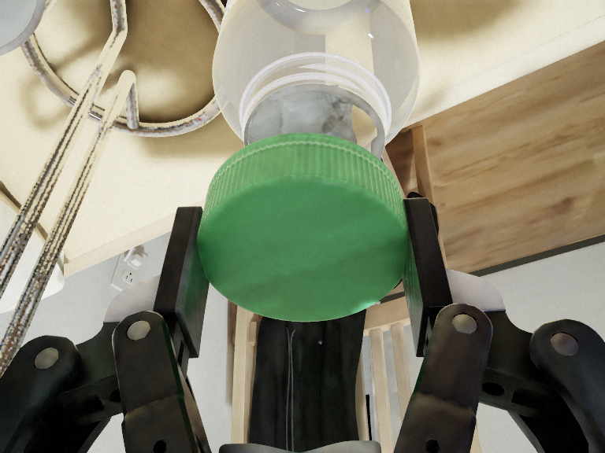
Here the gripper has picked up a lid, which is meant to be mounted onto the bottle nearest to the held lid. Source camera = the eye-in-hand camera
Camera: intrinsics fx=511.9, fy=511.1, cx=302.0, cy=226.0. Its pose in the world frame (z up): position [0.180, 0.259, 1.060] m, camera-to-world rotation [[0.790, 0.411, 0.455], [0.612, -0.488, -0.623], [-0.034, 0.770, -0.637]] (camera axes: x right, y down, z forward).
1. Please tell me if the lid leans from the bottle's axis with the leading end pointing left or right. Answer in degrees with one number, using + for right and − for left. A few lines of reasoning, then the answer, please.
Leading end at (304, 214)
10 mm back along its center line: (303, 237)
If it were straight, that would be at (302, 240)
The difference has a component of 0.6 px right
At about 3.48 px/mm, that's 0.6 / 3.48 = 0.2 mm
Its back end leans asin(0.2 / 10) = 1° that way, so its leading end points left
Answer: -1

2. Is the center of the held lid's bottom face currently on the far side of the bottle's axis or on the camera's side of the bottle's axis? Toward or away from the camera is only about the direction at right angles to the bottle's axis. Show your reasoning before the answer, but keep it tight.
Leading end at (304, 214), bottle at (314, 143)
Gap along the axis ≈ 32.9 mm
Pushed straight on, it lands at (307, 141)
Its miss has a component of 1.5 px towards the camera
Scale that way ≈ 2.23 px/mm
Offset = 1.5 / 2.23 = 0.7 mm
Answer: Camera's side

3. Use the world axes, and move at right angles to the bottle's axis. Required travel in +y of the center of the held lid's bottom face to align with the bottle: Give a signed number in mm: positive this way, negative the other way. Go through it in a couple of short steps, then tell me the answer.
Move right ≈ 2.4 mm, along [0.80, 0.60, 0.00]
Move away from the camera ≈ 0.7 mm, along [0.60, -0.80, 0.00]
y: 2.4 × 0.6 + 0.7 × -0.8 = 0.9 mm
Answer: 0.9

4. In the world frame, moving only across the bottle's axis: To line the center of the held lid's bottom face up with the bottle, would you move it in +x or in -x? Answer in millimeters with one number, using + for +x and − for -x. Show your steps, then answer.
Move right ≈ 2.4 mm, along [0.80, 0.60, 0.00]
Move away from the camera ≈ 0.7 mm, along [0.60, -0.80, 0.00]
x: 2.4 × 0.8 + 0.7 × 0.6 = 2.3 mm
Answer: 2.3

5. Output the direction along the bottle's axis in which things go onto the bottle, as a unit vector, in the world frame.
[0.00, 0.00, -1.00]

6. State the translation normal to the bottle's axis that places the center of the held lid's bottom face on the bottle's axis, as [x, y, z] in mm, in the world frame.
[2.3, 0.9, 0.0]

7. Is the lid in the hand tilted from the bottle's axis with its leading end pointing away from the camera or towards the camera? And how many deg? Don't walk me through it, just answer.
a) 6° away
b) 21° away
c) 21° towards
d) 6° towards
a
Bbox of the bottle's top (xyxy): [242, 83, 385, 192]
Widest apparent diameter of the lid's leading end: 196 px
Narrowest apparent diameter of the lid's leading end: 145 px
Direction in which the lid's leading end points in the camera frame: [0.02, -0.69, 0.72]
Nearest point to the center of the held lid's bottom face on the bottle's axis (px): (311, 216)
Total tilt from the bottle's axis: 6°
